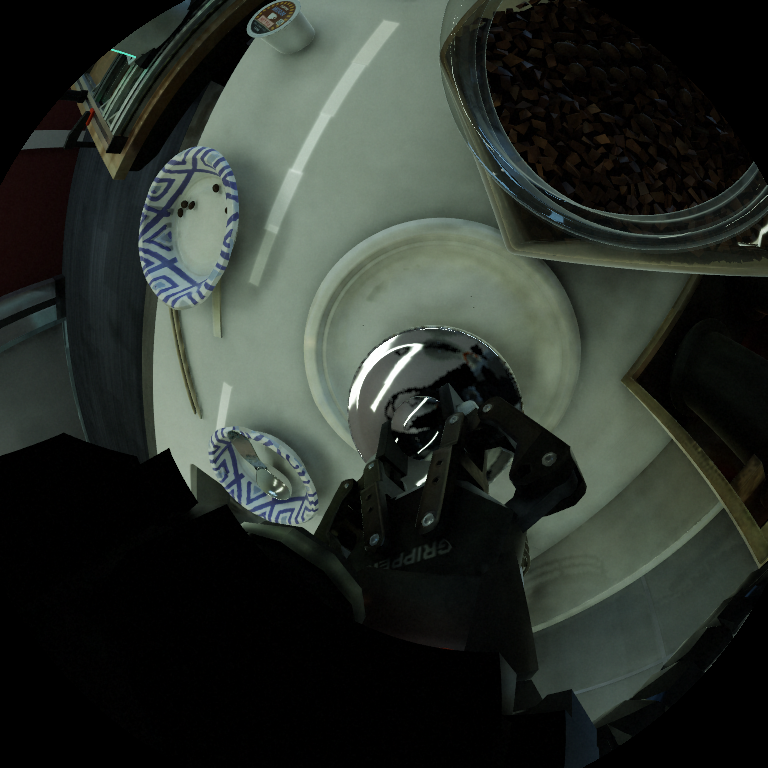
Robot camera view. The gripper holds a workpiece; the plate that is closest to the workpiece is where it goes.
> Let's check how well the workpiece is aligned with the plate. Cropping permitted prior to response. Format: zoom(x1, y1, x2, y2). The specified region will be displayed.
zoom(280, 100, 710, 530)
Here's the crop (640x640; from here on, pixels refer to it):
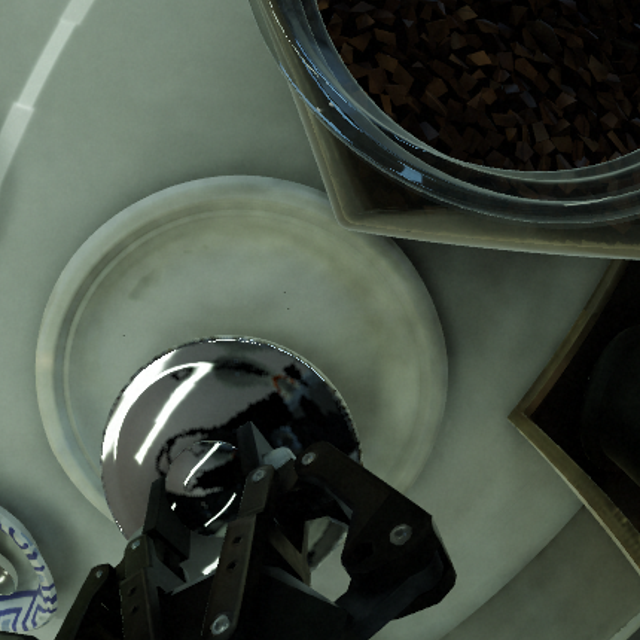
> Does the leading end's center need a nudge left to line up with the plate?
no
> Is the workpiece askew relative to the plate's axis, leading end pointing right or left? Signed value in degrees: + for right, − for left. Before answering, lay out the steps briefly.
Leading end at [229, 468]
30 mm back along its center line: [216, 485]
If it were straight, that would be at [225, 503]
The difference has a component of 10.4 px left
At about 2.29 px/mm, that's 10.4 / 2.29 = 4.5 mm
Its back end leans asin(4.5 / 30) = 9° that way, so its leading end points right
=> 9
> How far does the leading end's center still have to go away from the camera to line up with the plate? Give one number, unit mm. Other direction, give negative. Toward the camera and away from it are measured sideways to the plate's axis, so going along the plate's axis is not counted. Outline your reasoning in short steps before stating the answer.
Leading end at [229, 468], plate at [239, 404]
Gap along the axis ≈ 20.3 mm
Pushed straight in, it lands at [231, 448]
Its miss has a component of 44.4 px farther from the camera
Scale that way ≈ 1.72 px/mm
Offset = 44.4 / 1.72 = 25.8 mm
=> -25.8
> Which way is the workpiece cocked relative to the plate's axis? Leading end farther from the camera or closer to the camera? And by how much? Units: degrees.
farther, 16 deg
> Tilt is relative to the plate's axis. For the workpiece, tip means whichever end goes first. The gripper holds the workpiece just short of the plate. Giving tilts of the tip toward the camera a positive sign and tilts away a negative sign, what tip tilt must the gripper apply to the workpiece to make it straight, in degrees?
+16°
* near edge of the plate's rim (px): [252, 200]
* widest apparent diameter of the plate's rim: 373 px
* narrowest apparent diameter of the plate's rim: 348 px
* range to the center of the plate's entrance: 22.7 cm
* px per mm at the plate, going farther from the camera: 1.8
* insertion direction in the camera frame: [0.21, -0.43, 0.88]
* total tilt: 18 deg
